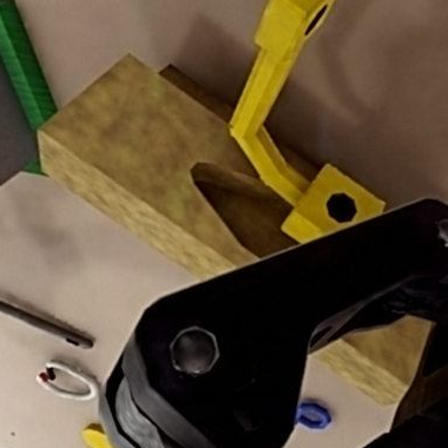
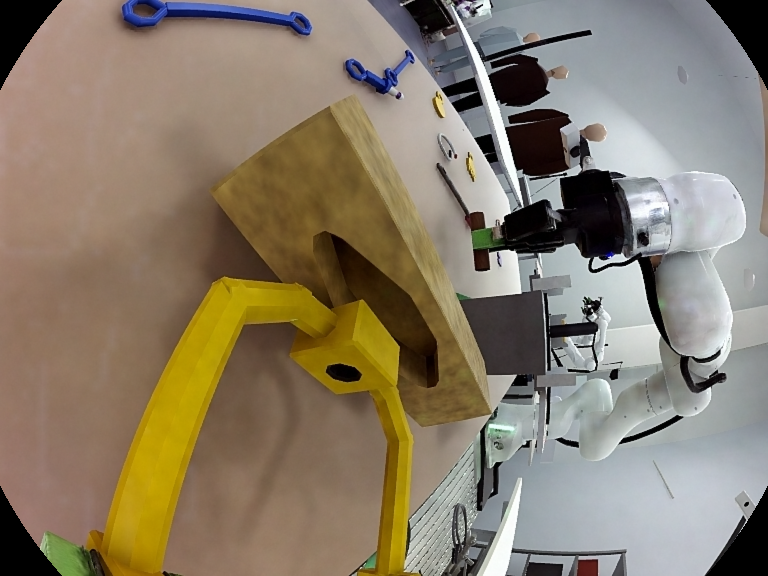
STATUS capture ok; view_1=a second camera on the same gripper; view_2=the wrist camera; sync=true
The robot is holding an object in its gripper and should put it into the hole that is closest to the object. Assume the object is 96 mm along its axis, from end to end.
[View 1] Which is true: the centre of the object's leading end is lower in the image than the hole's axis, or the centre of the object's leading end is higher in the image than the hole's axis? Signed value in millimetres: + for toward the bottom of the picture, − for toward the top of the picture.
-5.1

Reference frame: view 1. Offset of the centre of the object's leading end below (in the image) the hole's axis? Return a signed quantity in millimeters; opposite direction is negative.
-5.1

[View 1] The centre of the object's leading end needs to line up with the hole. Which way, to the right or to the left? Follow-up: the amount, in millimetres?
left, 11.4 mm

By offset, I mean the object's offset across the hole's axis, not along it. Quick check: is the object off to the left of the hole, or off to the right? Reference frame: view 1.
It's off to the right.

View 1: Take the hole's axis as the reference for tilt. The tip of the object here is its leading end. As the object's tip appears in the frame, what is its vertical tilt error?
Tip tilted down

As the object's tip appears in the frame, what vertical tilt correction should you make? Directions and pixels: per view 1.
Tip tilted up
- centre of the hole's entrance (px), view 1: (291, 236)
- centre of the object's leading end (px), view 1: (326, 224)
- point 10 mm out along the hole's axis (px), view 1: (300, 227)
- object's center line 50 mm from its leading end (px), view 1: (380, 165)
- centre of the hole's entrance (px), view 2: (389, 330)
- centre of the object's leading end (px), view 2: (351, 331)
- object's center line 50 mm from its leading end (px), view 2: (323, 485)
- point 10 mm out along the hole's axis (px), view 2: (387, 354)
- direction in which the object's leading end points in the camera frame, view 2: [0.09, -0.69, 0.72]
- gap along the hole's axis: 3.3 mm
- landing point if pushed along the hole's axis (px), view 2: (353, 324)
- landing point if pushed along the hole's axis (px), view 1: (323, 226)

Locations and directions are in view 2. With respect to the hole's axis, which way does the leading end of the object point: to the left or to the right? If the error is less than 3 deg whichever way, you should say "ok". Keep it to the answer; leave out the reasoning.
ok
